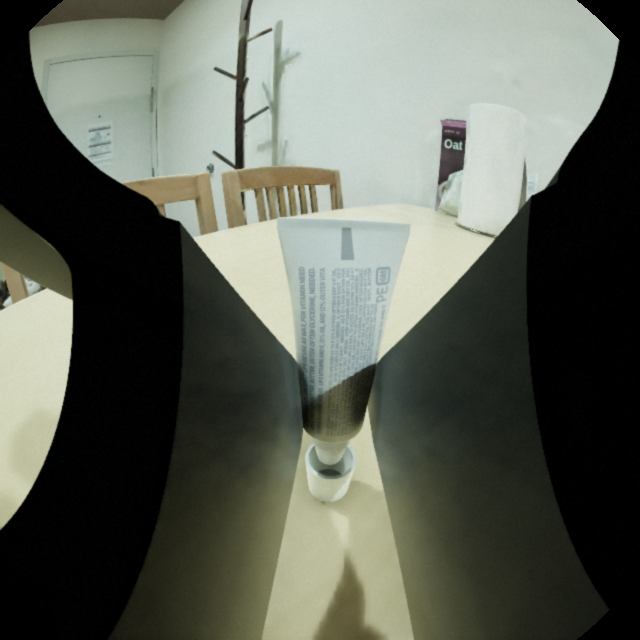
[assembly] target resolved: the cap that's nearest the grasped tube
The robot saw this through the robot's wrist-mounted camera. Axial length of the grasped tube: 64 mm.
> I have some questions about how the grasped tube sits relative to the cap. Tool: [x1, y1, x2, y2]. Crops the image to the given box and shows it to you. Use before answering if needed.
[260, 380, 400, 520]
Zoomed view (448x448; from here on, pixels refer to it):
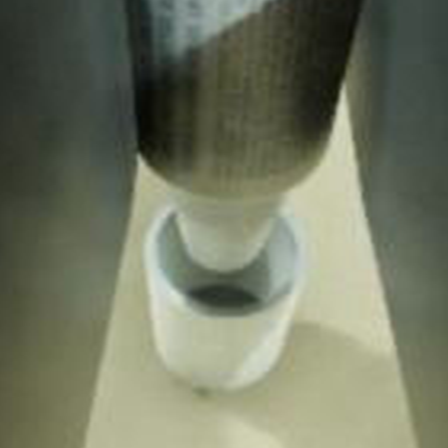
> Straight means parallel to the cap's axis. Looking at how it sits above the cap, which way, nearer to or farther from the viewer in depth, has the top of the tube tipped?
Away from the viewer
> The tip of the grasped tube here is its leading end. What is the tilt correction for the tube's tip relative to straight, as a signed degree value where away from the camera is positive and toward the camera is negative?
+4°
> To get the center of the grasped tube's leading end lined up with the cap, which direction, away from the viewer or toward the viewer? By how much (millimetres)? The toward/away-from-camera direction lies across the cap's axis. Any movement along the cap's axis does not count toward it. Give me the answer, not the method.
0 mm
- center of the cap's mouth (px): (226, 248)
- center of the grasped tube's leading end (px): (222, 244)
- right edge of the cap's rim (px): (296, 253)
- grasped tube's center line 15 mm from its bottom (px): (232, 135)
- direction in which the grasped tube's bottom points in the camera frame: [-0.03, 0.90, 0.44]
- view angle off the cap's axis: 32 degrees
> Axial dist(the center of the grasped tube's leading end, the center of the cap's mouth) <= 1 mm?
yes
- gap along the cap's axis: 1 mm
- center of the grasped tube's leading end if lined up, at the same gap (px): (227, 243)
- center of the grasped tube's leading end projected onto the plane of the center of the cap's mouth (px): (221, 249)
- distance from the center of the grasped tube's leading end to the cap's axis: 0 mm
